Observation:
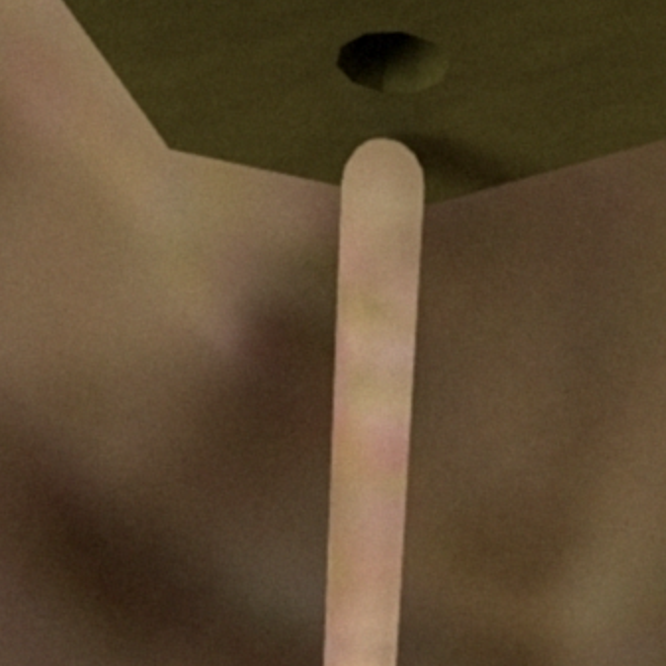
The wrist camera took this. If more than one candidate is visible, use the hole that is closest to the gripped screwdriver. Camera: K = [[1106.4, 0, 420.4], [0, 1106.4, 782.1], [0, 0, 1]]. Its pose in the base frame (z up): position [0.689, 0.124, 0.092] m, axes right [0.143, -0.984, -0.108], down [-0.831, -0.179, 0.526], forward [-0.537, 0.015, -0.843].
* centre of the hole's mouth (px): (392, 63)
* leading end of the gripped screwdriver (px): (385, 139)
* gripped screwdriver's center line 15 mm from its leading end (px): (369, 465)
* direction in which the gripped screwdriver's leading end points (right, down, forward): [0.07, -0.94, -0.33]
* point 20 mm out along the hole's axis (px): (379, 540)

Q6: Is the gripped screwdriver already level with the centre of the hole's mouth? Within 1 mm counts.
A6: yes
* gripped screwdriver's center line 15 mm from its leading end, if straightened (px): (376, 460)
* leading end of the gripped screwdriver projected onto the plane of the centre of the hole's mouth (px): (385, 127)

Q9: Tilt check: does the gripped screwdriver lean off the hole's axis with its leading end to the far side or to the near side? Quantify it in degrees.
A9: 14° to the near side

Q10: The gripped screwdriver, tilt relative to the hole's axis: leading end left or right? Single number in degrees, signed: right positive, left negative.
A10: 1

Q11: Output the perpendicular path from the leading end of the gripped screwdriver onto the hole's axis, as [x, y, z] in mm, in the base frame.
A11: [2.6, -0.7, 4.9]

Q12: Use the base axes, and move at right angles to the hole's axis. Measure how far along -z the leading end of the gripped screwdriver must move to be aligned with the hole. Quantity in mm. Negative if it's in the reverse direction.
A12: -4.9

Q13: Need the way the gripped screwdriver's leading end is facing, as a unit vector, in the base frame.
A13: [0.97, 0.10, -0.22]

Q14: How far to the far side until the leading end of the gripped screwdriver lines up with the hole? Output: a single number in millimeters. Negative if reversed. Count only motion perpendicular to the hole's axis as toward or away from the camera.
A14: -5.6

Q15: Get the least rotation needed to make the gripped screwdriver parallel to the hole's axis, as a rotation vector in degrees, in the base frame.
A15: [-1, 14, 3]
